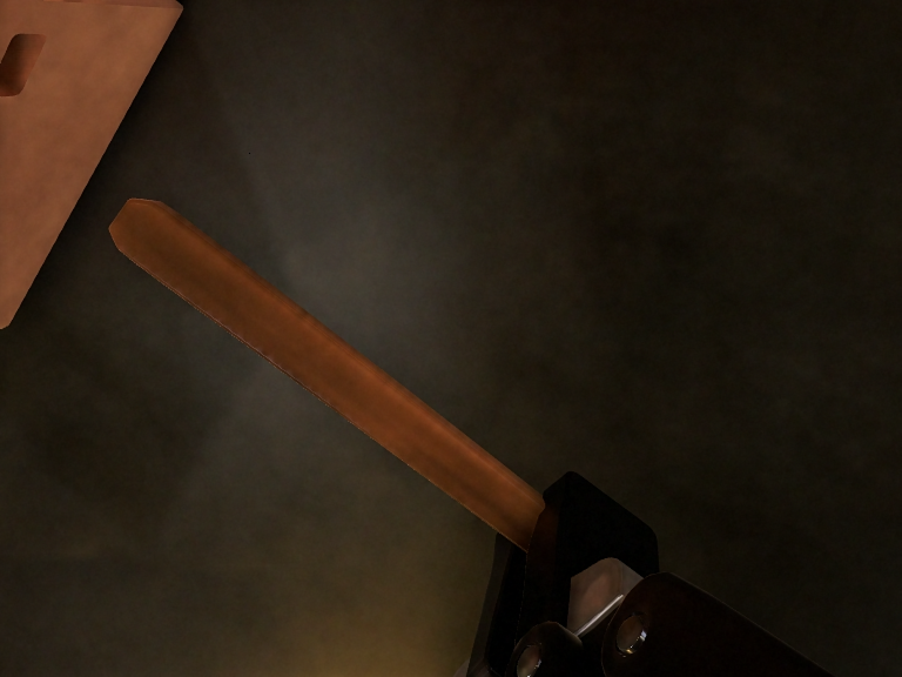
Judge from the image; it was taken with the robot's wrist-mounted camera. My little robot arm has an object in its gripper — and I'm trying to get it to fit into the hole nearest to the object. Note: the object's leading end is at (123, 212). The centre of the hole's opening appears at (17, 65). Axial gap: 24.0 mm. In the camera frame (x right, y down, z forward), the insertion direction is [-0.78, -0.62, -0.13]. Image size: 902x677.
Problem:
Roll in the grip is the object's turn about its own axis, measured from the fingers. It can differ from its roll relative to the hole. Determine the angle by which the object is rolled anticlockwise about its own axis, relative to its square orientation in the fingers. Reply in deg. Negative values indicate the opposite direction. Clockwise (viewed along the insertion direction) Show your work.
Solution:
Across its leading end, its midline runs from (110, 232) to (137, 193)
Square in the fingers, that would run from (114, 230) to (133, 194)
So it's rolled about 21° clockwise
=> -21
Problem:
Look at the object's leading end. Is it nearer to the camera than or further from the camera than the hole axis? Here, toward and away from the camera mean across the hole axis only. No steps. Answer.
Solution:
further
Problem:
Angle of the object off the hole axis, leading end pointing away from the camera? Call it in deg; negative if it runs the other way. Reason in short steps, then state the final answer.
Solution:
Leading end at (123, 212)
50 mm back along its center line: (363, 394)
If it were straight, that would be at (362, 395)
The difference has a component of 0.2 px nearer to the camera
At about 0.53 px/mm, that's 0.2 / 0.53 = 0.4 mm
Its back end leans asin(0.4 / 50) = 0° that way
=> 0
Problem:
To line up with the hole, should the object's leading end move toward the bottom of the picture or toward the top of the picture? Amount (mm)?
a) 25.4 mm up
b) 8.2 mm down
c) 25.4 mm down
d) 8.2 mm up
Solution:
d
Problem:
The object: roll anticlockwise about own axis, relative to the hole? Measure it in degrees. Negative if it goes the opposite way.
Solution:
-15
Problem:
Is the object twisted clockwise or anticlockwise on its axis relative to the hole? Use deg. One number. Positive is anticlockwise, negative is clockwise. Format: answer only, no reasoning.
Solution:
-15
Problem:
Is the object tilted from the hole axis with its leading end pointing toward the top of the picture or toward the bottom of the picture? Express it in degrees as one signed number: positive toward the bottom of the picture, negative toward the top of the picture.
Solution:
0
